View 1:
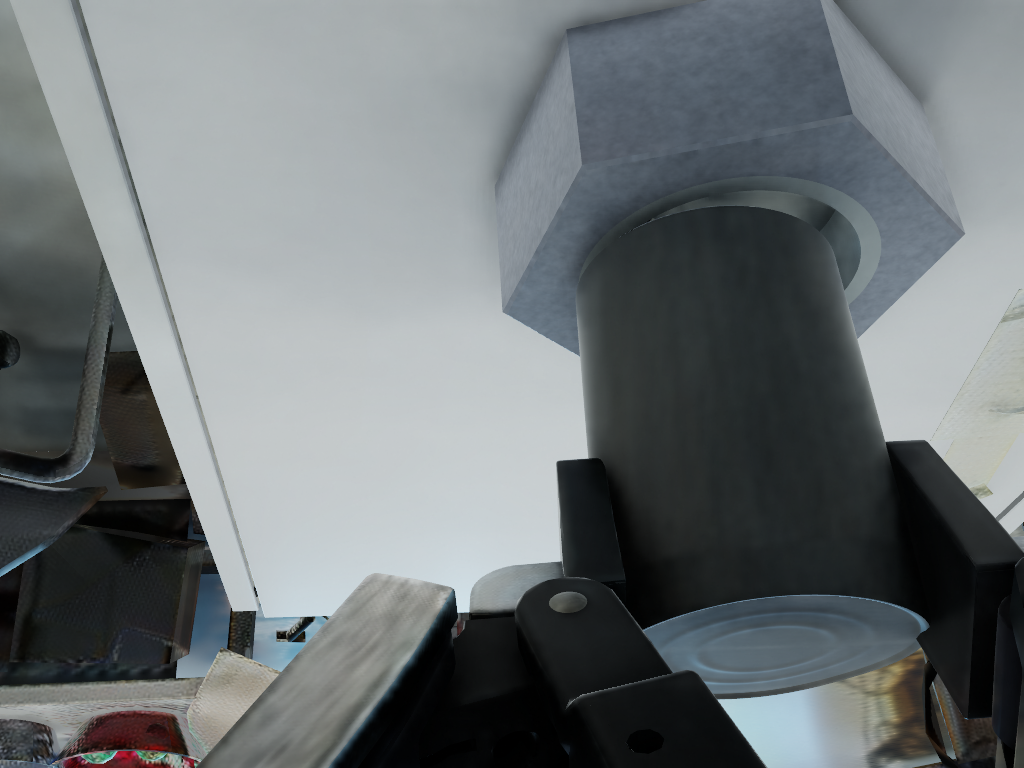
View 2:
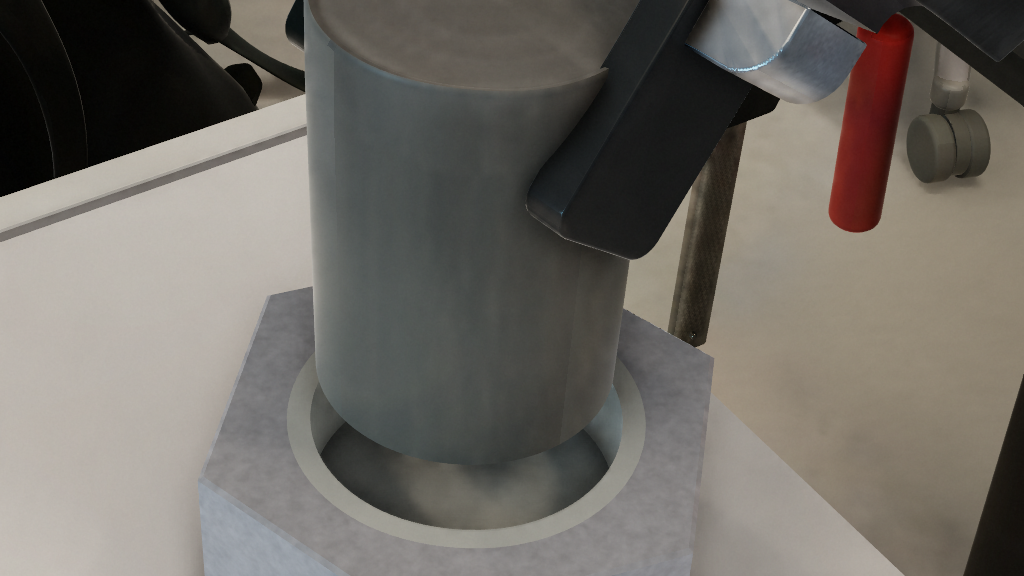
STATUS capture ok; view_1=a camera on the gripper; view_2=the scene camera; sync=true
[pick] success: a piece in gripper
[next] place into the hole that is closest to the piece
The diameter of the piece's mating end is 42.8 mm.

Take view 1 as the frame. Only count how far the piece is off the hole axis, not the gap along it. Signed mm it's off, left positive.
4.1 mm
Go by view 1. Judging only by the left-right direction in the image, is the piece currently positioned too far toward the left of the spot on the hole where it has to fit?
Yes
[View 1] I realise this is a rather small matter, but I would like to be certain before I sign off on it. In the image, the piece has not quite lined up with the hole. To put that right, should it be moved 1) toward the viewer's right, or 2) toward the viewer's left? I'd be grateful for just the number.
1
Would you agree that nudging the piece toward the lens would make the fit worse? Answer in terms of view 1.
Yes
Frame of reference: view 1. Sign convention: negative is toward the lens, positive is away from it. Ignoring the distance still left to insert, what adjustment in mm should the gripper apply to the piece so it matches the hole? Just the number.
4.7
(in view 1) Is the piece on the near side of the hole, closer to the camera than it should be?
Yes
